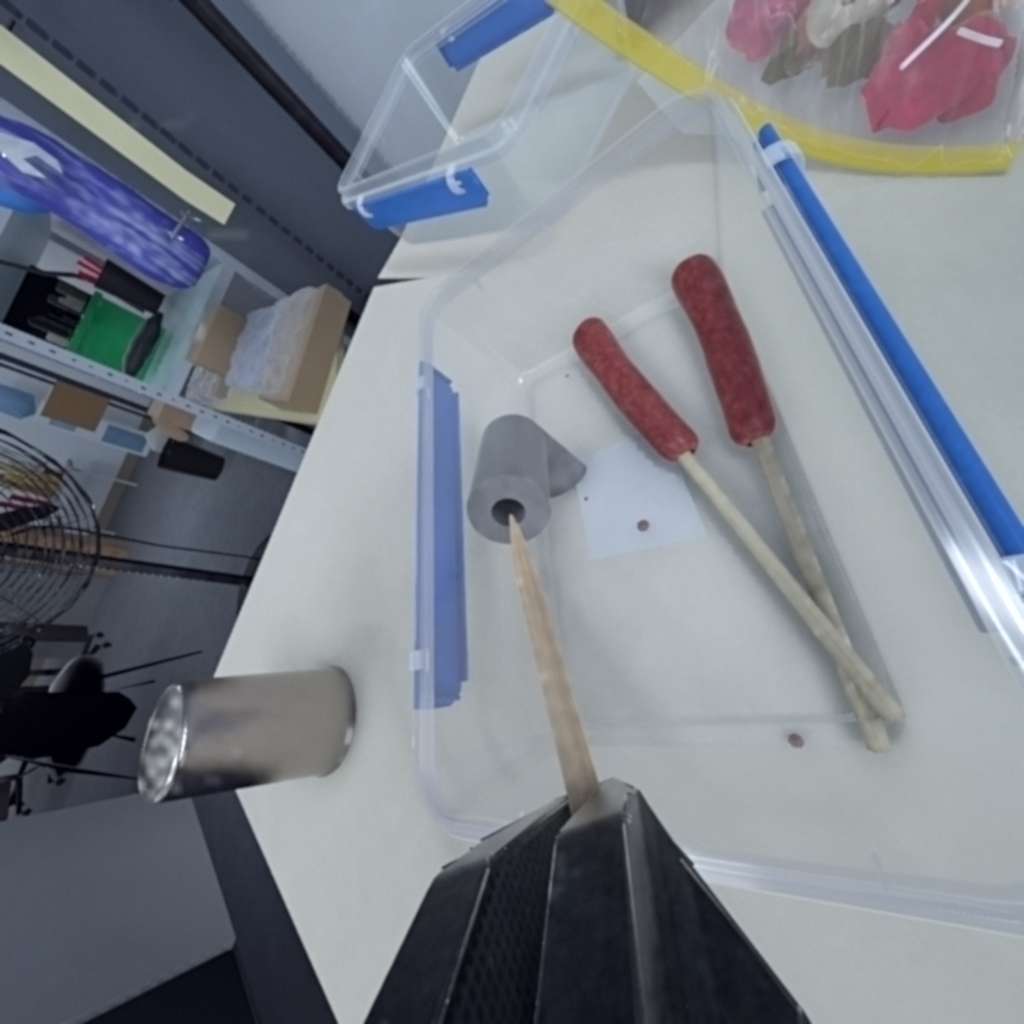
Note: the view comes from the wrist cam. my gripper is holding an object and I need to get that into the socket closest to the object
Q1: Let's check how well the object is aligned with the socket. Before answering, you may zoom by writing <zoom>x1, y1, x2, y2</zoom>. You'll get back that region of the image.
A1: <zoom>430, 440, 590, 600</zoom>
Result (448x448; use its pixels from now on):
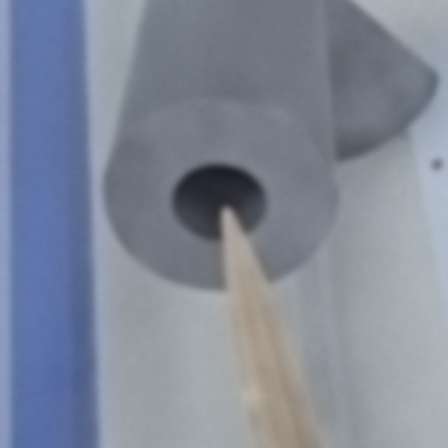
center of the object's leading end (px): [225, 207]
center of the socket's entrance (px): [219, 203]
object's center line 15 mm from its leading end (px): [255, 318]
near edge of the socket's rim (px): [222, 162]
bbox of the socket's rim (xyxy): [171, 162, 267, 241]
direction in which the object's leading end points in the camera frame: [-0.17, -0.63, 0.76]
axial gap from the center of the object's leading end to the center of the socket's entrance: 7.1 mm
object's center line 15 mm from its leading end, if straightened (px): [219, 310]
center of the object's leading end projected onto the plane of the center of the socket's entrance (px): [228, 166]

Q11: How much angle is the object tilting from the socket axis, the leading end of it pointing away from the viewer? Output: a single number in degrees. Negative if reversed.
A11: -3

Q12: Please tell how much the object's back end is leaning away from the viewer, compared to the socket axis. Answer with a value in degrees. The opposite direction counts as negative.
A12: 3

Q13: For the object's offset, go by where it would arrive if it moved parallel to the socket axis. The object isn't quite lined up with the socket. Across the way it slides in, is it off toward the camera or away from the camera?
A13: toward

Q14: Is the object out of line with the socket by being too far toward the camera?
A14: Yes

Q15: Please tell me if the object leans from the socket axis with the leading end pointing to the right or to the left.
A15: left

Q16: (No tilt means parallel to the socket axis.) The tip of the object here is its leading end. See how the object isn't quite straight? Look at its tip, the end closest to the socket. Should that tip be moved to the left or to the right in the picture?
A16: Right
